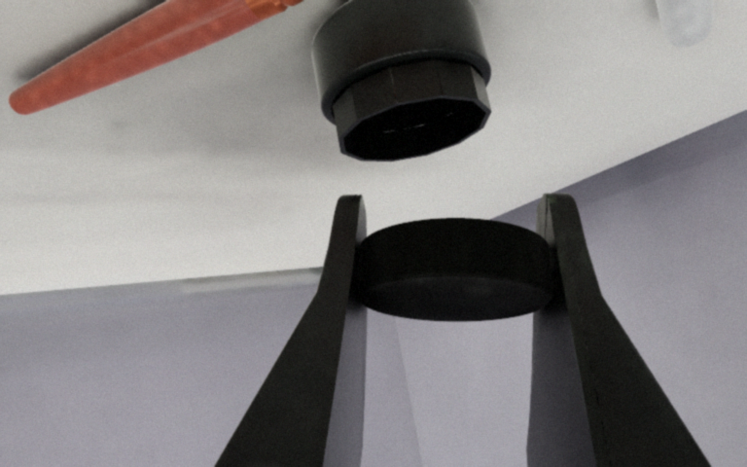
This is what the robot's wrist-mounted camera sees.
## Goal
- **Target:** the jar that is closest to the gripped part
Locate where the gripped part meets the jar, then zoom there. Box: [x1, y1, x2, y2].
[320, 30, 660, 370]
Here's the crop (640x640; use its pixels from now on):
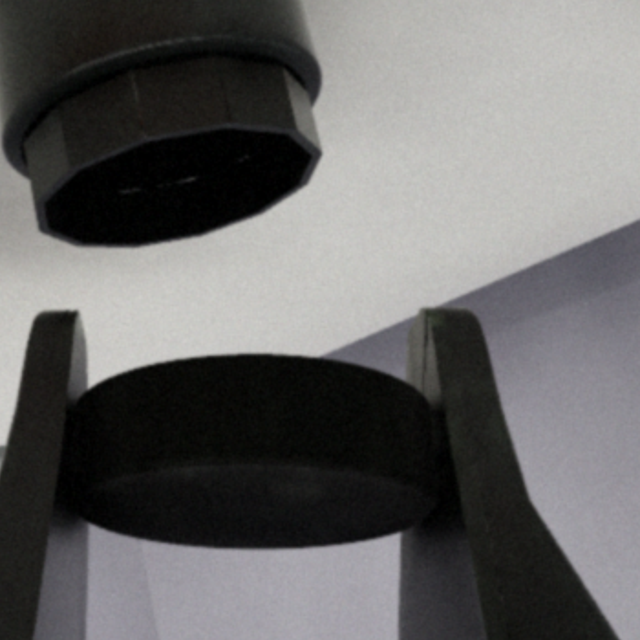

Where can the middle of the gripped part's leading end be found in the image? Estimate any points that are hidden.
[247, 418]

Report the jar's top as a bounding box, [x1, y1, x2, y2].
[35, 122, 319, 247]

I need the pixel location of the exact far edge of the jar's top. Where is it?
[187, 239]

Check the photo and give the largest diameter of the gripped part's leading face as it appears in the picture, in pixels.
357

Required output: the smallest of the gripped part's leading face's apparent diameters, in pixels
117

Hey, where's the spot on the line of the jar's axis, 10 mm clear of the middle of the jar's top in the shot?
[190, 259]

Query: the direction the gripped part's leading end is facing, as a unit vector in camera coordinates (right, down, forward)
[0.04, -0.93, 0.35]

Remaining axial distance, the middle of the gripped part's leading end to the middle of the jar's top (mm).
34 mm

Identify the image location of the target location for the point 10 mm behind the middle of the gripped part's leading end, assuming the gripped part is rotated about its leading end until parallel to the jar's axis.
[263, 491]

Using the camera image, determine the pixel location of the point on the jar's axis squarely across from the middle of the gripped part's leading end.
[224, 422]

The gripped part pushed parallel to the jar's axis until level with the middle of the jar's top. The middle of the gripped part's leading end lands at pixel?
[197, 188]

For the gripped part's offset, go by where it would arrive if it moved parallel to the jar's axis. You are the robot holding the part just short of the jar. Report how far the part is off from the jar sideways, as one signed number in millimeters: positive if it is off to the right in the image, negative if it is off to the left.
+3 mm

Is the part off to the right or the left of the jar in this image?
The right

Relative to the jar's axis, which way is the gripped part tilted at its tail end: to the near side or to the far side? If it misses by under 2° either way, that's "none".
Near side

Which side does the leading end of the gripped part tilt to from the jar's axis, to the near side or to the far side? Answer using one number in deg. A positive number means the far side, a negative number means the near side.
+11

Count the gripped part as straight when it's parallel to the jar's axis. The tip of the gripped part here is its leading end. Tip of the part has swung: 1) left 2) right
2

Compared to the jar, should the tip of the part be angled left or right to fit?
Left.
